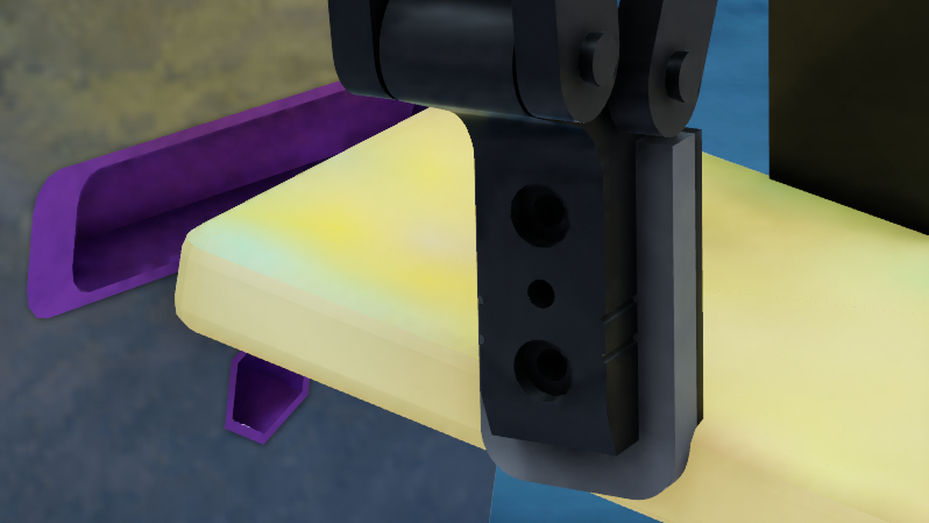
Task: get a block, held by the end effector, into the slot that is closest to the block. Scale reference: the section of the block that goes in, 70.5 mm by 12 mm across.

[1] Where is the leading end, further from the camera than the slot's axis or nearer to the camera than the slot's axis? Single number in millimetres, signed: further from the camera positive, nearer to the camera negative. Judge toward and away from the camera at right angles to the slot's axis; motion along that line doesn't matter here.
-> -0.2
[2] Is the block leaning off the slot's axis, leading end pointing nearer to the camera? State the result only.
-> yes
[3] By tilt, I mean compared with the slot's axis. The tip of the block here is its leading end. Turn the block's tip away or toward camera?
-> away
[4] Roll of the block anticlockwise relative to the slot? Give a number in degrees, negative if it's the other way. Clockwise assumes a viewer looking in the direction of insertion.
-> 0
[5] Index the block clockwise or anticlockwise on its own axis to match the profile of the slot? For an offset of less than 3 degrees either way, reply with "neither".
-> neither
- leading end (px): [330, 188]
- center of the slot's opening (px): [292, 164]
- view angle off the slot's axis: 55 degrees
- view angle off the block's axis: 65 degrees
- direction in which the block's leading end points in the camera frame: [-0.84, -0.33, 0.42]
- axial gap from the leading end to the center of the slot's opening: 6.3 mm
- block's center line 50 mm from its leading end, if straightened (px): [684, 331]
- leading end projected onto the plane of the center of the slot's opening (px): [288, 171]
